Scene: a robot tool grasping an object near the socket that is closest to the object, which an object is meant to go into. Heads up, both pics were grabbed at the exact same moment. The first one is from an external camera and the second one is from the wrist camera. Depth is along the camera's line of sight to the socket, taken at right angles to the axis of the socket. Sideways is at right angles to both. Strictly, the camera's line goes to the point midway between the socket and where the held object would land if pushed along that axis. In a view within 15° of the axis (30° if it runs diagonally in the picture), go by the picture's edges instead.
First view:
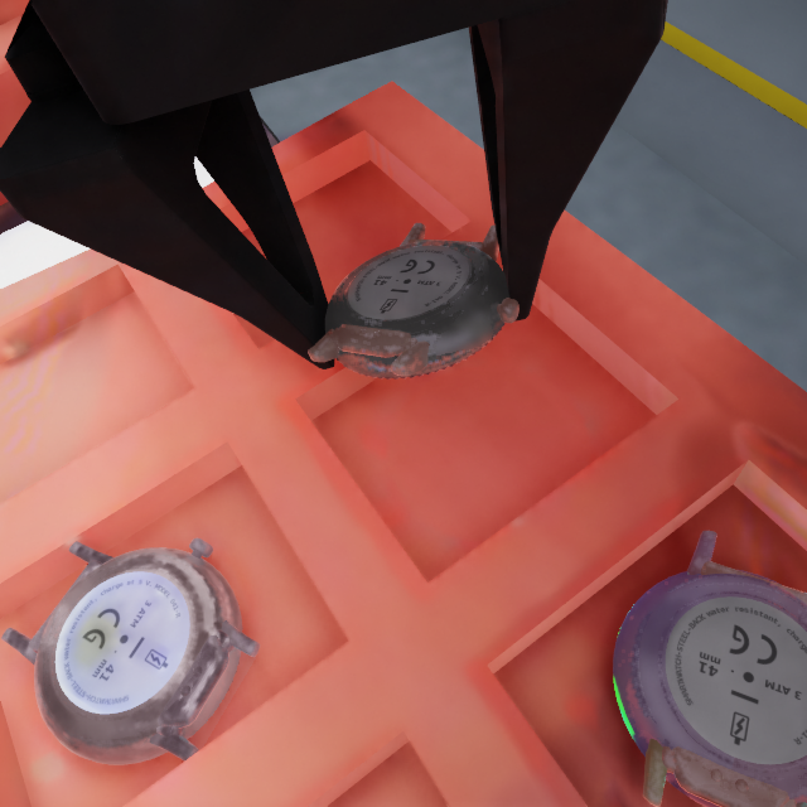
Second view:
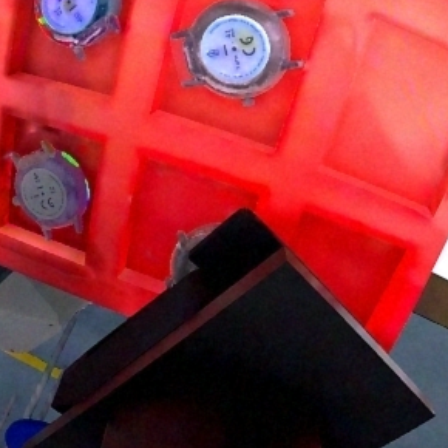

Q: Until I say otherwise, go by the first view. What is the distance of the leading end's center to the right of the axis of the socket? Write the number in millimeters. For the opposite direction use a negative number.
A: -11.2

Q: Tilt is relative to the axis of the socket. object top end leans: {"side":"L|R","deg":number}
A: {"side":"L","deg":7}

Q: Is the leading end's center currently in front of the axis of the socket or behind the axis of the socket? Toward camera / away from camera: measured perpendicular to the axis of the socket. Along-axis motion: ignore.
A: behind

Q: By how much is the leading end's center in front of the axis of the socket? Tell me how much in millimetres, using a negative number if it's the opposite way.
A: -16.6

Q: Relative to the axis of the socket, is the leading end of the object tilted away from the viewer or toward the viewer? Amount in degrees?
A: toward, 15 degrees

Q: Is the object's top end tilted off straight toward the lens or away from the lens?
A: Away from the lens, 15 degrees.
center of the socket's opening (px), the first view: x=478, y=399
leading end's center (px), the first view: x=419, y=320
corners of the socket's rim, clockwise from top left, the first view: x=291, y=399, x=516, y=259, x=681, y=399, x=428, y=584
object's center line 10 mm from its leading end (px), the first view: x=408, y=284
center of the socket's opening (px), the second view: x=182, y=239
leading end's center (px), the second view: x=219, y=262
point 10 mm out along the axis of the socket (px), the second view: x=176, y=249
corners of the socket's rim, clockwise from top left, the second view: x=140, y=154, x=261, y=193, x=219, y=315, x=116, y=278
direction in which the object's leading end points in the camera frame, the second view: [-0.07, -0.57, 0.82]
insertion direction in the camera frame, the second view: [0.20, -0.48, 0.86]
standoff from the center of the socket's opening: 10.3 mm
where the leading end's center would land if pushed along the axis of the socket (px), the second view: x=223, y=252
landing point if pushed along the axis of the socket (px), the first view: x=424, y=347
